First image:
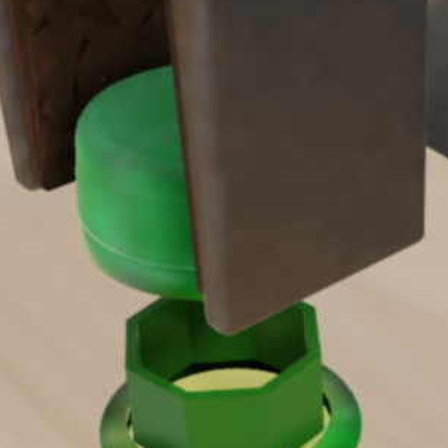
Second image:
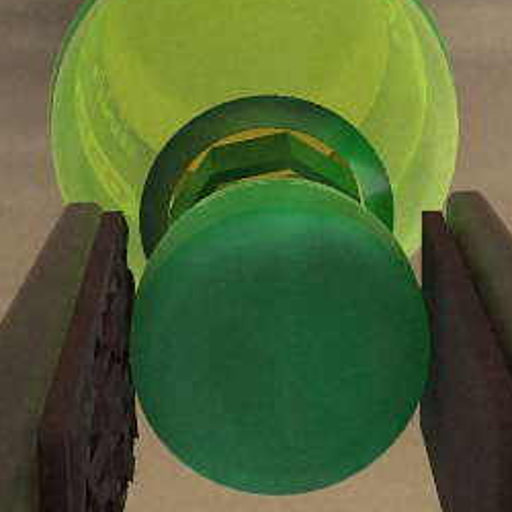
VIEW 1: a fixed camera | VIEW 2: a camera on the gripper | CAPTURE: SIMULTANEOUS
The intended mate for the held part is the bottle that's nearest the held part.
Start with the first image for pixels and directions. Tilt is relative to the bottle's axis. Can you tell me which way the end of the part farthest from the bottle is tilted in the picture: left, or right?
Right
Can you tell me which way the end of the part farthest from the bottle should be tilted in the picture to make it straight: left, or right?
Left
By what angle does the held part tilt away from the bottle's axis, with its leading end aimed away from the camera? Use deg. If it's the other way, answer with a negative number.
-3
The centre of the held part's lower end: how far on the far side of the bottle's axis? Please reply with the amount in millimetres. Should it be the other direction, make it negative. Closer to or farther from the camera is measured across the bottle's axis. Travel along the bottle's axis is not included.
-0.2
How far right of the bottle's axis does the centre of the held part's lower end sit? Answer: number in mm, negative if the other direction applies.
-0.4
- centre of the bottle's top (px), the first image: (221, 336)
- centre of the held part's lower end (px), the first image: (209, 232)
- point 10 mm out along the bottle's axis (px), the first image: (215, 267)
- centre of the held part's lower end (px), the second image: (277, 309)
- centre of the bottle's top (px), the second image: (271, 257)
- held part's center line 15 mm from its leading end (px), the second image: (282, 358)
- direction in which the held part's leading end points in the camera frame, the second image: [-0.09, -0.15, 0.99]
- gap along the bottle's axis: 15.1 mm
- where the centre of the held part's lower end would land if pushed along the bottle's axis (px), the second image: (271, 260)
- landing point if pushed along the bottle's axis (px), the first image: (218, 337)
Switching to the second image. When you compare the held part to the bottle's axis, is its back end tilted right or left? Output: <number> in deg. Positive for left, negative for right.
0
